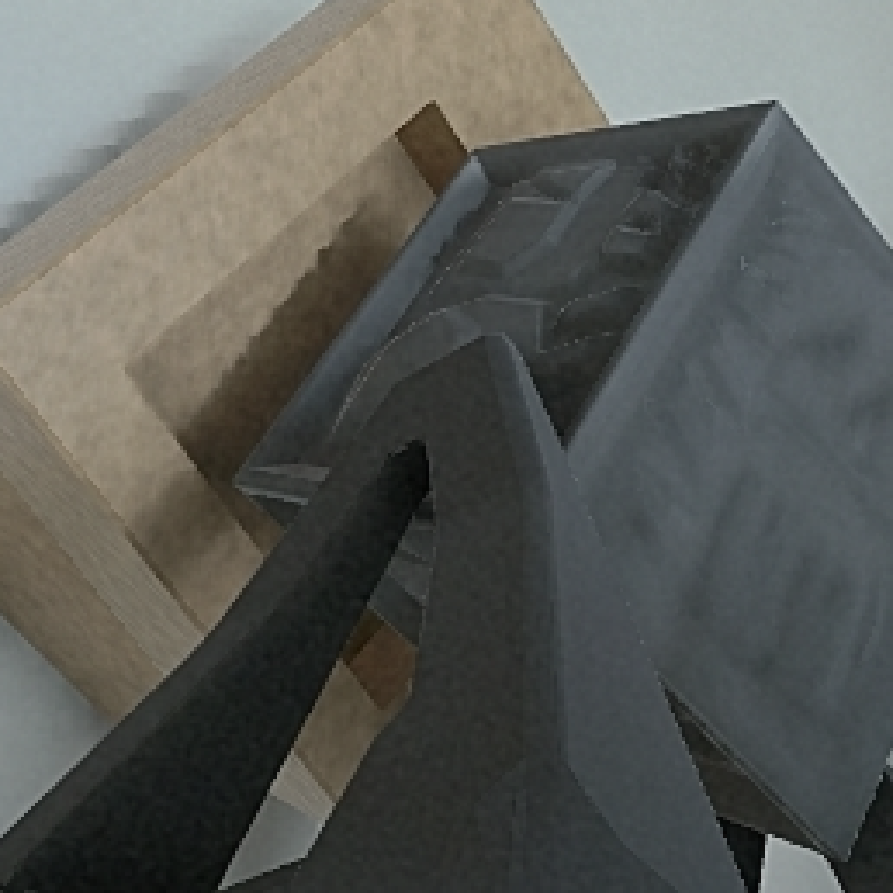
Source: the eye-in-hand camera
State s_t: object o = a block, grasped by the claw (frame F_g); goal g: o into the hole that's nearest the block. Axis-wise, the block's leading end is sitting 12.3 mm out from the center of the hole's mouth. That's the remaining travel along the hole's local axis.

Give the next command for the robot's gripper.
Tilt the block's back end 2° to the near side, pivoting on its leading end. Turn it 11° clockwise, as seen from its back end. Move the block 5.0 mm toward the top of the picture and 5.7 mm to the near side. Then guide it straight in.
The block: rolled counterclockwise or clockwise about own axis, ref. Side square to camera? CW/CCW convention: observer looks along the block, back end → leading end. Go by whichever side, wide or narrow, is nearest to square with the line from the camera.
Clockwise
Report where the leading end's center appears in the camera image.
(492, 436)
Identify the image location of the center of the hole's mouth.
(408, 391)
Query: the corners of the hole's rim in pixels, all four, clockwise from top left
(120, 367), (433, 98), (637, 410), (381, 713)
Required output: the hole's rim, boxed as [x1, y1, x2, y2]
[120, 98, 637, 713]
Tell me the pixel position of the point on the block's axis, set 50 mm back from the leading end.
(785, 468)
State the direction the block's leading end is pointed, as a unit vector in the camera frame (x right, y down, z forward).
[-0.60, 0.13, 0.79]
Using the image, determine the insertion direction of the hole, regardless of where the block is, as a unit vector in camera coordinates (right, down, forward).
[-0.57, 0.14, 0.81]
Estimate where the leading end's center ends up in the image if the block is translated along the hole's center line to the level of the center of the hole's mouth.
(441, 431)
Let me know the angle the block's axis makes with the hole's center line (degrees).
2°
